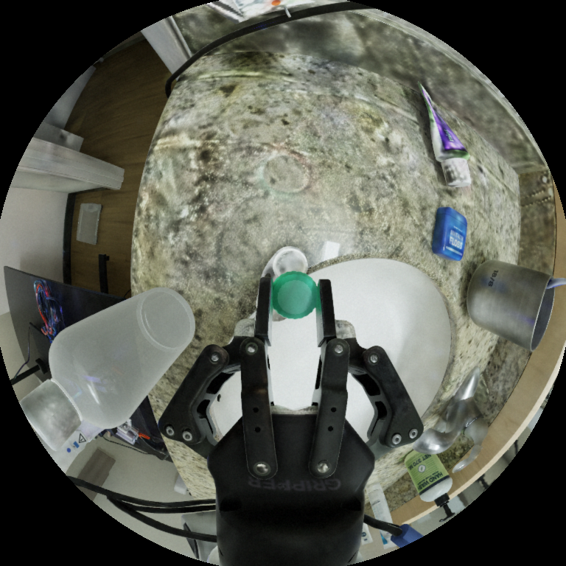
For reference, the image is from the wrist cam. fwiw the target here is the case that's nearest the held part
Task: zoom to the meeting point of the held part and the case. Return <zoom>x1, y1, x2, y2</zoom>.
<zoom>240, 210, 360, 330</zoom>
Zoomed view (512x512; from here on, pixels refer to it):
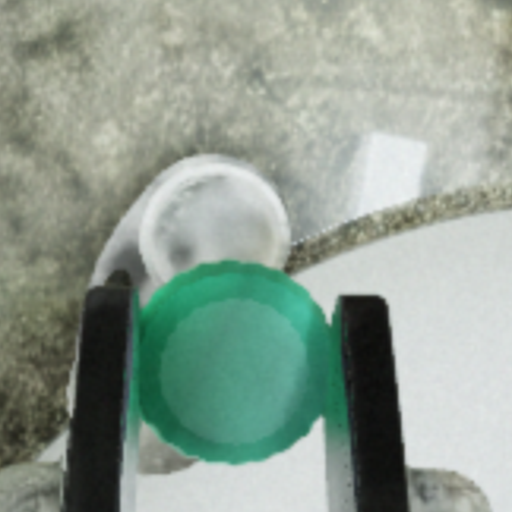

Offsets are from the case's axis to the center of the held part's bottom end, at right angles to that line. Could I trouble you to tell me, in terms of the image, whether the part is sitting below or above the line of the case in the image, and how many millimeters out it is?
Below, 16.4 mm

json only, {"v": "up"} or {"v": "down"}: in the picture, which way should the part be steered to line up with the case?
{"v": "up"}

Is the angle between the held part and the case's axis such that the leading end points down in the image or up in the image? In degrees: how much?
down, 3°

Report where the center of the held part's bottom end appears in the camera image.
[230, 359]

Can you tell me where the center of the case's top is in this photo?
[214, 238]

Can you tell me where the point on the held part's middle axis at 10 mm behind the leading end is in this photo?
[234, 372]

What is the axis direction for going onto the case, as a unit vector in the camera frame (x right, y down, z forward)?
[-0.01, -0.20, 0.98]

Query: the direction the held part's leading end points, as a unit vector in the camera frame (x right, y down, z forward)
[0.00, -0.14, 0.99]

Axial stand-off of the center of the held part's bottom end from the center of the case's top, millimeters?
Unclear when looking along the axis: about 12 to 28 mm. A look from the side would settle it.

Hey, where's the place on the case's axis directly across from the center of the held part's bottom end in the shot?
[221, 255]

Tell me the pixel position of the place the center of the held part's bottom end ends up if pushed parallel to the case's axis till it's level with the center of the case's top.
[222, 327]
